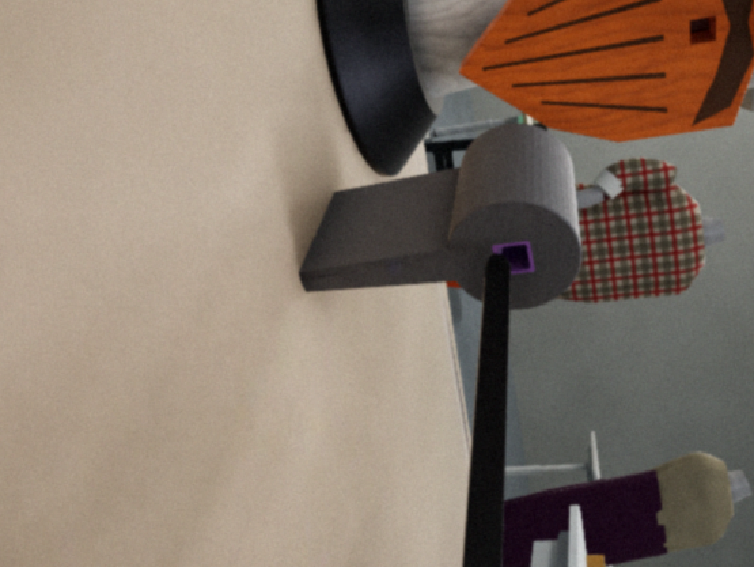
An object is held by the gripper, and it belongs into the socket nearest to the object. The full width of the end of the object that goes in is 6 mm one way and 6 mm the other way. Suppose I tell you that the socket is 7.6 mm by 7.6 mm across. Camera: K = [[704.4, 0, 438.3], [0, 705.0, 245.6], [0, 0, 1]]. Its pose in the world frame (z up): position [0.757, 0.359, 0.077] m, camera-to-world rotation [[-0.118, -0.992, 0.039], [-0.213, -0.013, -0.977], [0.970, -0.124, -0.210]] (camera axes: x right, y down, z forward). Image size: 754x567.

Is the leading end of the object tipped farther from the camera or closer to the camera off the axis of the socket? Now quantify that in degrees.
closer, 1 degree
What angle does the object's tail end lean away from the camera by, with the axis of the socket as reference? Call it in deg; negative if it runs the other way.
1
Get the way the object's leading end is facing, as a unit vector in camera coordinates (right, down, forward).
[0.10, -0.59, 0.80]
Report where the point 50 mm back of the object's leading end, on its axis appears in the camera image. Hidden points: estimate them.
(489, 415)
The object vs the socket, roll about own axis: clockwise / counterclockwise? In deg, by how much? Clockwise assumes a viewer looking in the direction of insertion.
clockwise, 16 degrees
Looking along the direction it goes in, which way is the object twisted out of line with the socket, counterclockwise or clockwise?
It's twisted 16° clockwise out of line.
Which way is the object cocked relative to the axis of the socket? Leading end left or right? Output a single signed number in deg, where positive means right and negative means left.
0
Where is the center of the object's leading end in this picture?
(498, 257)
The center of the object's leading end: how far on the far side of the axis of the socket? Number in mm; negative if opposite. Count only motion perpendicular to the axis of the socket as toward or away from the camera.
-1.5
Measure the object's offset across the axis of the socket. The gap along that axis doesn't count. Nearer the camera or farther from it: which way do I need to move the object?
Farther from it.
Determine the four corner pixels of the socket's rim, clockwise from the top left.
(496, 248), (526, 244), (530, 268), (501, 272)
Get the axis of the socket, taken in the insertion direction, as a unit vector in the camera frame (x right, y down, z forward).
[0.10, -0.57, 0.82]
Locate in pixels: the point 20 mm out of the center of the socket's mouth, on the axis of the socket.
(512, 309)
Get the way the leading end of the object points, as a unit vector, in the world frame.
[0.60, -0.80, 0.00]
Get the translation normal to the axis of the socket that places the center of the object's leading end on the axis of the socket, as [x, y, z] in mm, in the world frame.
[-1.8, -1.3, 3.4]
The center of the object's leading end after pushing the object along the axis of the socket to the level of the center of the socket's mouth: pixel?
(498, 252)
